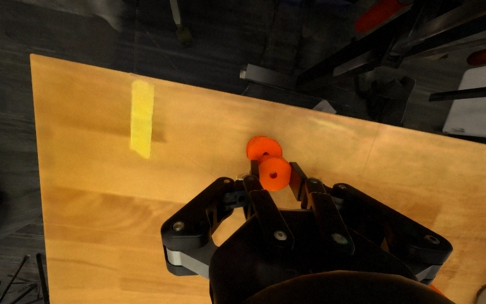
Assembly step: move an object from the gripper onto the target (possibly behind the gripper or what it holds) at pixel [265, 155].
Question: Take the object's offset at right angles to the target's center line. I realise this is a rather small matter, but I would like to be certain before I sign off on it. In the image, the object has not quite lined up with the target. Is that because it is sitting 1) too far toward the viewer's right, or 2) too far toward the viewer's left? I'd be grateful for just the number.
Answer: 1

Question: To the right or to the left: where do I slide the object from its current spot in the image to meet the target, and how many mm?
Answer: To the left, 5.2 mm

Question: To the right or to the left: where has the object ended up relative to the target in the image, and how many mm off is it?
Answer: To the right, 5.2 mm

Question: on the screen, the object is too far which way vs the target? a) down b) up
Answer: a

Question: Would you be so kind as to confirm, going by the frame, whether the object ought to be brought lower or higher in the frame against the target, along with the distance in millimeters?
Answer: Higher, 14.2 mm

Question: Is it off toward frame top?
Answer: No
